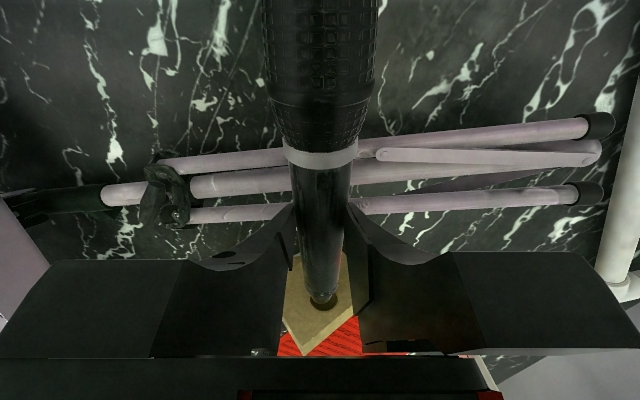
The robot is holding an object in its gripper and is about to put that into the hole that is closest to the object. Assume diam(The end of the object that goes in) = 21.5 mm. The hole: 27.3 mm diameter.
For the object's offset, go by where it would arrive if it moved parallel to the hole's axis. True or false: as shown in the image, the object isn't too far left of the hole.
False

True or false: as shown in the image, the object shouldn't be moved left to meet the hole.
True

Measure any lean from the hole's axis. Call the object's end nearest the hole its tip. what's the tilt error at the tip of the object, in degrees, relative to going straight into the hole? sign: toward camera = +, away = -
+4°

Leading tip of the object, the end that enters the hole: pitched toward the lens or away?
Toward the lens
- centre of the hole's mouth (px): (323, 296)
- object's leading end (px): (321, 295)
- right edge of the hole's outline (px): (338, 296)
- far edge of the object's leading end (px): (321, 286)
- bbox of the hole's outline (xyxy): [309, 282, 338, 311]
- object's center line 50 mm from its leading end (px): (320, 264)
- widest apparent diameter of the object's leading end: 19 px
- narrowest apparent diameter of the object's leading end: 18 px
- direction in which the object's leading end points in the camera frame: [0.01, 0.76, 0.65]
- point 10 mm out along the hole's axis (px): (323, 291)
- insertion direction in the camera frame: [0.01, 0.71, 0.71]
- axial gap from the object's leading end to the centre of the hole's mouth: 2 mm
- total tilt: 4 degrees
